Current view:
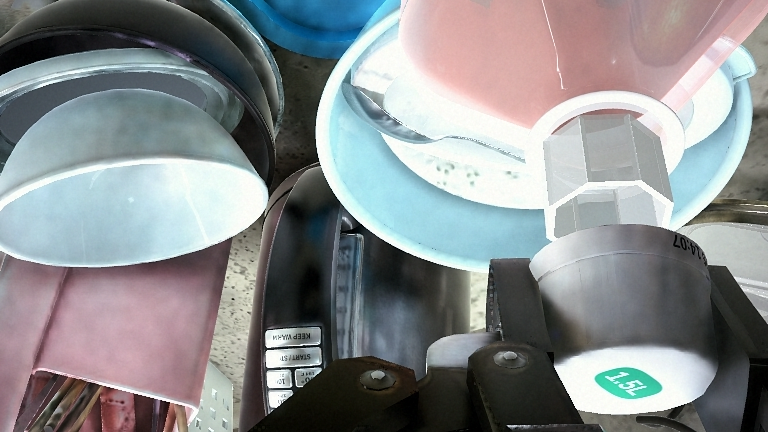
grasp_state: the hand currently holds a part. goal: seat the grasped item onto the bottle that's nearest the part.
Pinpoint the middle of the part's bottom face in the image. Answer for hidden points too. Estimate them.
(615, 269)

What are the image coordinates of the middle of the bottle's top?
(608, 221)

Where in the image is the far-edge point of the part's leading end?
(621, 310)

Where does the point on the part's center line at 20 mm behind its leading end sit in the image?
(627, 372)

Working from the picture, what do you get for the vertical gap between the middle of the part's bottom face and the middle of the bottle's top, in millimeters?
16.9 mm

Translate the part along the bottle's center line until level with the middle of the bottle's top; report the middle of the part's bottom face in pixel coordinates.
(604, 198)

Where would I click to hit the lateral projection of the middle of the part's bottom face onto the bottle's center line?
(619, 291)

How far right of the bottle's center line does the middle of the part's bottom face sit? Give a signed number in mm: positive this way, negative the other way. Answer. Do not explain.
-0.1

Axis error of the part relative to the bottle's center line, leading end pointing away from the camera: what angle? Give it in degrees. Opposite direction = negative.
-5.7

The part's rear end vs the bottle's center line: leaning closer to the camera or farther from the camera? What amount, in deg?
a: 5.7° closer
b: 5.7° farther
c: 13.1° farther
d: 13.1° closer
b

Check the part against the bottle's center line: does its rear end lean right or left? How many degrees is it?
left, 1.7°

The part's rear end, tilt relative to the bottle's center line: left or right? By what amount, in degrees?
left, 1.7°

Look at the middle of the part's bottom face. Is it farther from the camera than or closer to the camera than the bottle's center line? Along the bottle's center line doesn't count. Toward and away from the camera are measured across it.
closer

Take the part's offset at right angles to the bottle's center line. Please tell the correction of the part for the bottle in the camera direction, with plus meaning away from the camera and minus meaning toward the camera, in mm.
+7.0 mm
